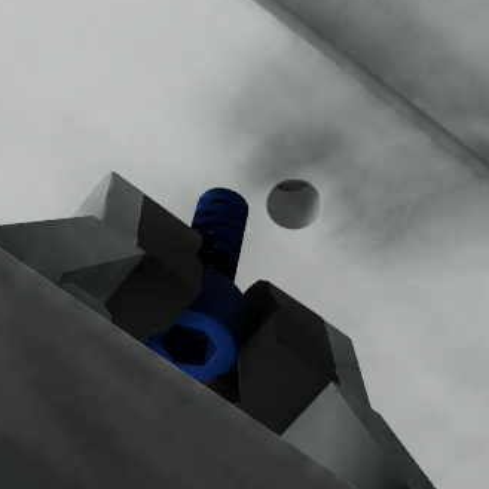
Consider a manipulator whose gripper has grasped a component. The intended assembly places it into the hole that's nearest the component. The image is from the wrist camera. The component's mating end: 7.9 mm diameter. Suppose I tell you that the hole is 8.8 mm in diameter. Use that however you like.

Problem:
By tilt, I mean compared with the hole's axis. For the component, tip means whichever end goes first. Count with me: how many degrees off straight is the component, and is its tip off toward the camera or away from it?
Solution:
11 degrees, toward the camera.
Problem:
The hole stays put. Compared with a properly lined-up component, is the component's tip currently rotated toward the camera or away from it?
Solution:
The tip is rotated 11° toward the camera.
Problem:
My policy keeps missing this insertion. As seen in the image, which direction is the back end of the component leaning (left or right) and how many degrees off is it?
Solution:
Left, 8 degrees
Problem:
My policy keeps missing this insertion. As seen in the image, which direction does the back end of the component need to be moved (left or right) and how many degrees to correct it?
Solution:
Right, 8 degrees
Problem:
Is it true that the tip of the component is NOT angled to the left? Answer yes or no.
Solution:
yes
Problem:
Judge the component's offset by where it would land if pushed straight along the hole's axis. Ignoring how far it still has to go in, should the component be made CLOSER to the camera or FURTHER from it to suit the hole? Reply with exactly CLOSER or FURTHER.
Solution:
FURTHER
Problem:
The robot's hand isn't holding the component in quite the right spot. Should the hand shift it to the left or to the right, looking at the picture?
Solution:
It should shift it to the right.
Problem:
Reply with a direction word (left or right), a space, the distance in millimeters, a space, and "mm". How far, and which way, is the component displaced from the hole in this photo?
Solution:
left 11.1 mm
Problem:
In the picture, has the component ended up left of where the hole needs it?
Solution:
Yes
